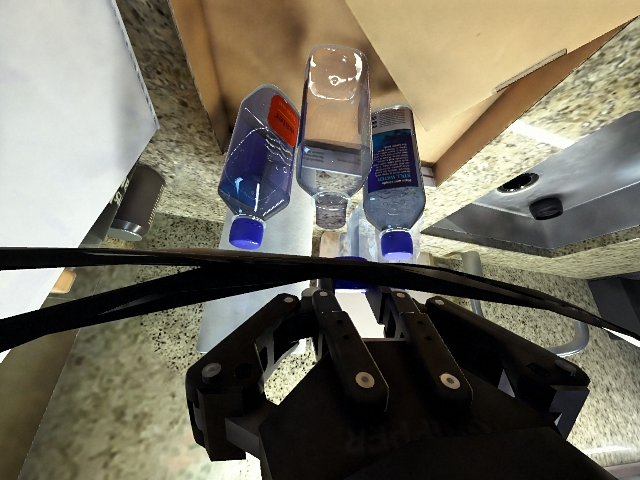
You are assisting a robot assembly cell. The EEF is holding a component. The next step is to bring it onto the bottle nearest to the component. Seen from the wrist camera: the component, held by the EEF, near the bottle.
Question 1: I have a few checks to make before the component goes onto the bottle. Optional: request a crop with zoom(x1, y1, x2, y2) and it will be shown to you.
zoom(280, 190, 400, 310)
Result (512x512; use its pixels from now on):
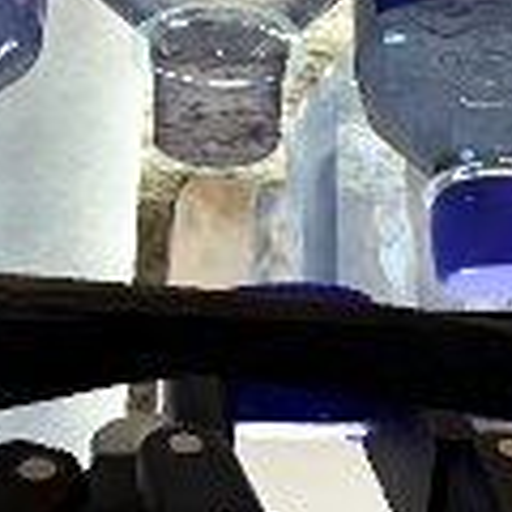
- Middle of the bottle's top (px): (215,142)
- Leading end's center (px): (288,300)
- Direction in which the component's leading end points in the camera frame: [0.02, -0.96, 0.29]
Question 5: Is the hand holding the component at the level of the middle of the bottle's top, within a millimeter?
No
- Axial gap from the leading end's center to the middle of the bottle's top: 29 mm
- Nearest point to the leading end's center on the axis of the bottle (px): (211,296)
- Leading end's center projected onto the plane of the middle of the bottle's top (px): (288,146)
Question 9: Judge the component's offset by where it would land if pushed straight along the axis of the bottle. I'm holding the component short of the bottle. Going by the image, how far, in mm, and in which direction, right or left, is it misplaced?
13 mm, right
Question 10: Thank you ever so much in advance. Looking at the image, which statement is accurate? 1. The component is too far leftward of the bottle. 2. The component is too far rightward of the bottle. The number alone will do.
2
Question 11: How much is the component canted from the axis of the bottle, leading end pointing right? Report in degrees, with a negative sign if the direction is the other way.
-1.2
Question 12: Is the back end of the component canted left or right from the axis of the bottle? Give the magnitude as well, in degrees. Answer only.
Right, 1.2°
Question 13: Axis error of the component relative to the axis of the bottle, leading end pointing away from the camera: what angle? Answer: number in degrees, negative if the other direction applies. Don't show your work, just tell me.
-5.7
